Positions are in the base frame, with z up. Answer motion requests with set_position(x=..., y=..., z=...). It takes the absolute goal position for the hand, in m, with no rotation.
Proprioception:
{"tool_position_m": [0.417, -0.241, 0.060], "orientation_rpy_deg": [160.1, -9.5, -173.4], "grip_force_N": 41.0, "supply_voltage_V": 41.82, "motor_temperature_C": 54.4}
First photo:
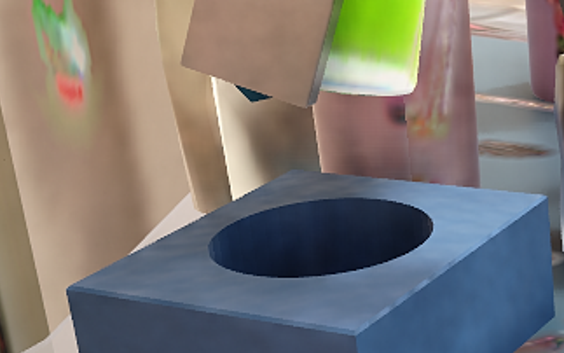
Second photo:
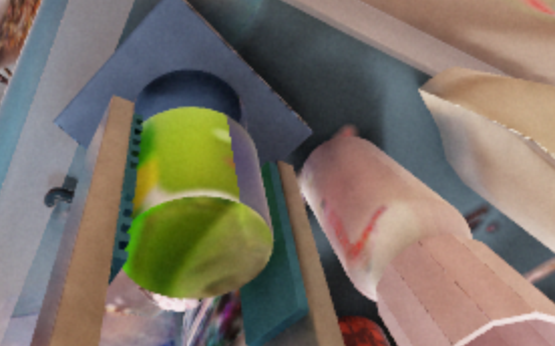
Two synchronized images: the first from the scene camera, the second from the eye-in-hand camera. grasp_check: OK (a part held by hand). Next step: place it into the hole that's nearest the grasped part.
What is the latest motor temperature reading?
54.4 C
